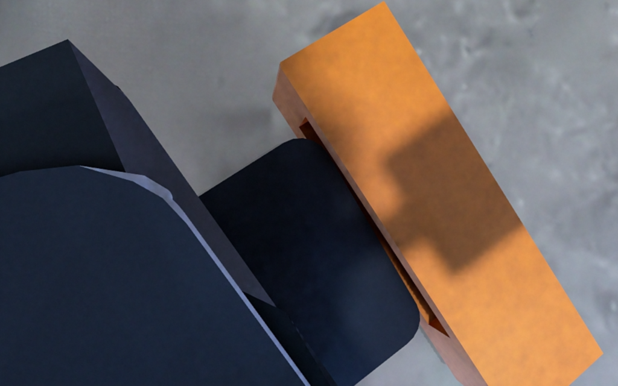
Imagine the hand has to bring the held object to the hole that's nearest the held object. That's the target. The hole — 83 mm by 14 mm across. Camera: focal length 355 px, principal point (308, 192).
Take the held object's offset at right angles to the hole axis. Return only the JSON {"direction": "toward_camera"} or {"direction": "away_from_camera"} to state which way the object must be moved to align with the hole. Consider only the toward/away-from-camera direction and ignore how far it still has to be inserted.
{"direction": "toward_camera"}

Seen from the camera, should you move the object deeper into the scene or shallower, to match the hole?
Shallower
